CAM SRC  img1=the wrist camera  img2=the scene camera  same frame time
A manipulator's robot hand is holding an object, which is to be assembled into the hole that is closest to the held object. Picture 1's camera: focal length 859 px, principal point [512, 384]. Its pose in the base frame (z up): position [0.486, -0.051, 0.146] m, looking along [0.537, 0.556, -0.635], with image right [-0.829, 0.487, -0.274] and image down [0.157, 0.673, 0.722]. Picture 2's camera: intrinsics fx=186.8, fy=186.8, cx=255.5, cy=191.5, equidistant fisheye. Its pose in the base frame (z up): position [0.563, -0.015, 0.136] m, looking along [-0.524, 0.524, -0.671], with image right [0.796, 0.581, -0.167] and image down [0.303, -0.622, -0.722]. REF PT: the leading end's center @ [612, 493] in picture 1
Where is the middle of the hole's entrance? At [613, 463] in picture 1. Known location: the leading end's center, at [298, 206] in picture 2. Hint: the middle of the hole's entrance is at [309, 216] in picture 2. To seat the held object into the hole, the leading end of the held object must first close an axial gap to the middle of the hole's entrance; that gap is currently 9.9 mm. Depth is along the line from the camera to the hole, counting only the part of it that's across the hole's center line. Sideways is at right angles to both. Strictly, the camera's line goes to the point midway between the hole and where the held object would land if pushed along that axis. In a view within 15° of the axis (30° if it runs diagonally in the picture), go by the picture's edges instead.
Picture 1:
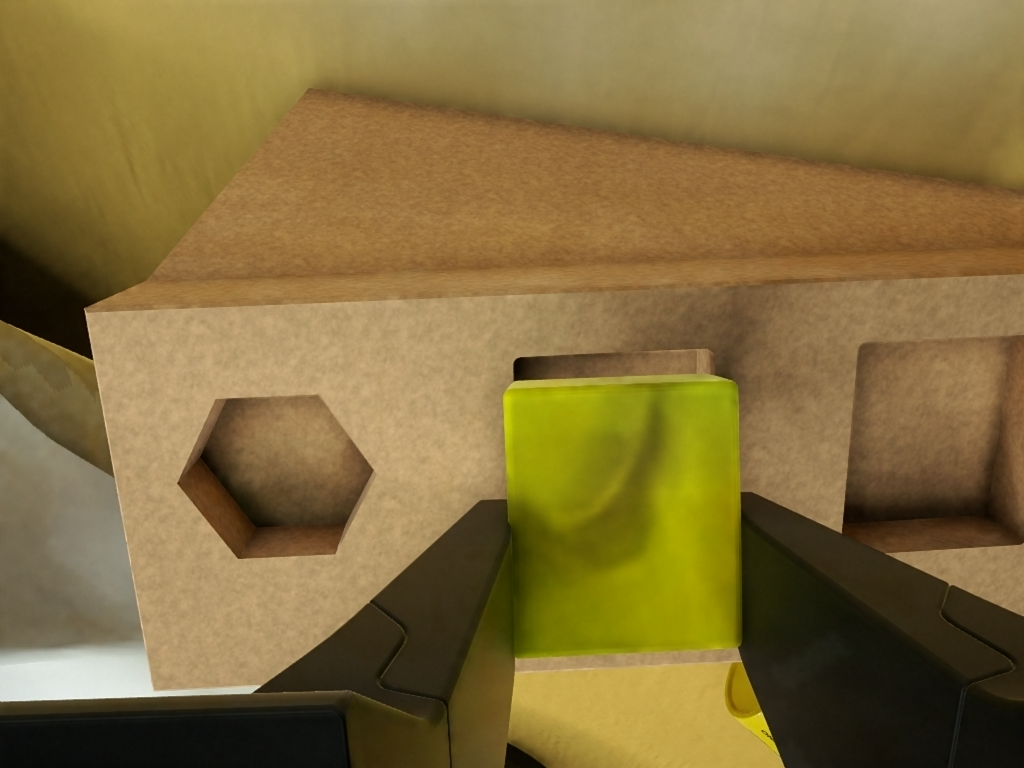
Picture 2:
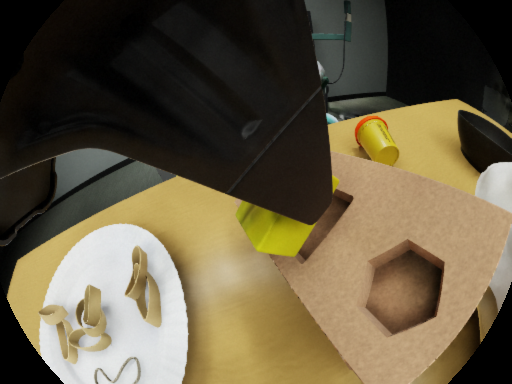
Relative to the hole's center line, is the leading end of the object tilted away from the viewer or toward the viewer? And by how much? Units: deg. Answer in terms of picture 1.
11° away
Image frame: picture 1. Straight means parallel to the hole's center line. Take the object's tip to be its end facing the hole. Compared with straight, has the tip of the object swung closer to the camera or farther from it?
farther
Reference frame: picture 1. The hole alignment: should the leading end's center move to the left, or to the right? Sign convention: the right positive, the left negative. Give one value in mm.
+1.7
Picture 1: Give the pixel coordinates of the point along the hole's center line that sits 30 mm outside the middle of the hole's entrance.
[652, 561]
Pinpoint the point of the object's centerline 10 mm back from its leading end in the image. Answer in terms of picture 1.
[621, 511]
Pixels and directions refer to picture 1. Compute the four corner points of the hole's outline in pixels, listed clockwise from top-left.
[511, 356], [715, 348], [708, 561], [519, 571]
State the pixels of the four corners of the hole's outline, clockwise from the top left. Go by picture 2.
[313, 178], [354, 197], [302, 265], [272, 230]
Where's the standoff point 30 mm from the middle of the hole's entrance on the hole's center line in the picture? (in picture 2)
[261, 177]
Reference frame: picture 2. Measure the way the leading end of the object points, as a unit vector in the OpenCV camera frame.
[0.82, 0.36, 0.45]
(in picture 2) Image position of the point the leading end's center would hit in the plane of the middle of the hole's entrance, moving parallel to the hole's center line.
[311, 217]
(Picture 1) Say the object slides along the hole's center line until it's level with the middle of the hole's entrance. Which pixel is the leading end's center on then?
[602, 466]
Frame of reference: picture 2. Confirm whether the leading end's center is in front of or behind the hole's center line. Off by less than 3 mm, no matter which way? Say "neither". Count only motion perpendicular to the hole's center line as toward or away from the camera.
neither
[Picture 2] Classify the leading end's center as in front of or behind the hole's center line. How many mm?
1.7 mm in front
